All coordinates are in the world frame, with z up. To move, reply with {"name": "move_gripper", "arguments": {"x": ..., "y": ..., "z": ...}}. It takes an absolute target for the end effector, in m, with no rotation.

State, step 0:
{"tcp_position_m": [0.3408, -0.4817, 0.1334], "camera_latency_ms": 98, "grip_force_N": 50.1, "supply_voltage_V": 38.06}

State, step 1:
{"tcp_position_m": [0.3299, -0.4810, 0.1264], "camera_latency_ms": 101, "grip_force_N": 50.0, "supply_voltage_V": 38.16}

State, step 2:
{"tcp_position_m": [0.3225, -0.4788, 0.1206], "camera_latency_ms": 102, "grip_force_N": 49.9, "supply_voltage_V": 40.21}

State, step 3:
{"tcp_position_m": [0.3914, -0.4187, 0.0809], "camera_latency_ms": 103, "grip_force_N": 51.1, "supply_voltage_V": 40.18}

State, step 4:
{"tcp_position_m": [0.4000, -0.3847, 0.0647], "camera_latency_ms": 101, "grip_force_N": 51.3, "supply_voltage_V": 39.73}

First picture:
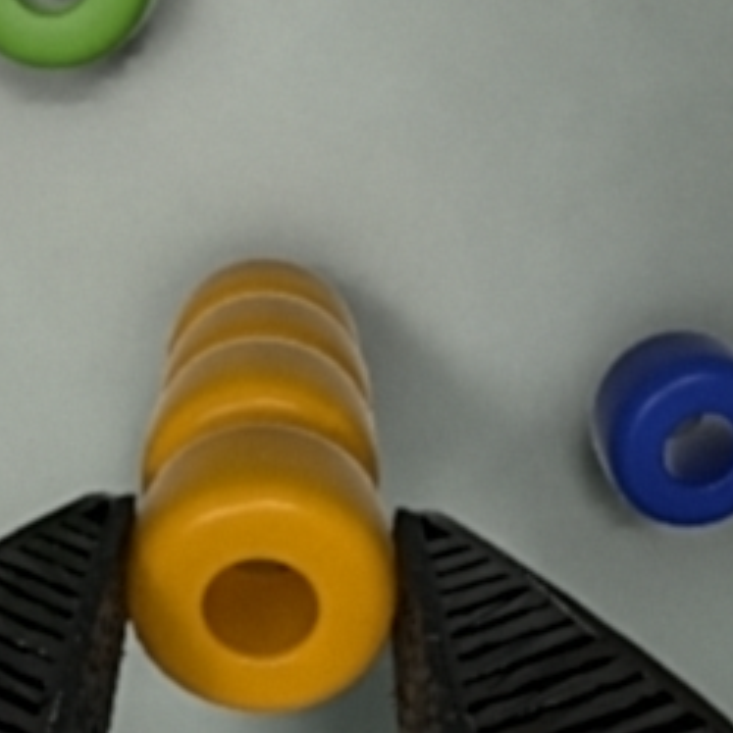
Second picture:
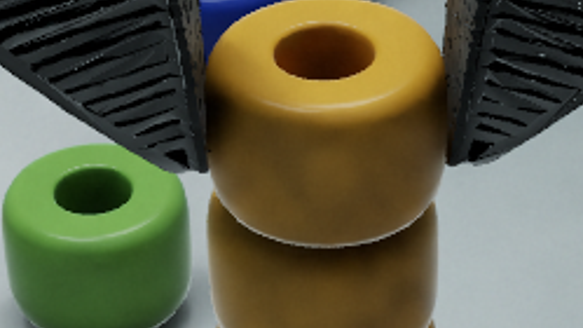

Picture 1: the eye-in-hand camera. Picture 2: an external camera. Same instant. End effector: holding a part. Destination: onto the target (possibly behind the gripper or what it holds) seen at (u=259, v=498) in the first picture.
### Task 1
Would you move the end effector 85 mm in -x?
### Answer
{"name": "move_gripper", "arguments": {"x": 0.3150, "y": -0.3847, "z": 0.0647}}
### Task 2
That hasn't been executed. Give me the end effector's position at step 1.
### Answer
[0.3299, -0.4810, 0.1264]
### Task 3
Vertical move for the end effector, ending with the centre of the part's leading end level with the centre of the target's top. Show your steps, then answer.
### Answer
Now at [0.4000, -0.3847, 0.0647]
Move by [0.0000, 0.0000, -0.0024]
x: 0.4000 + 0.0000 = 0.4000
y: -0.3847 + 0.0000 = -0.3847
z: 0.0647 - 0.0024 = 0.0623
Final answer: {"name": "move_gripper", "arguments": {"x": 0.4000, "y": -0.3847, "z": 0.0623}}
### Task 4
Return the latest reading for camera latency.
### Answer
101 ms
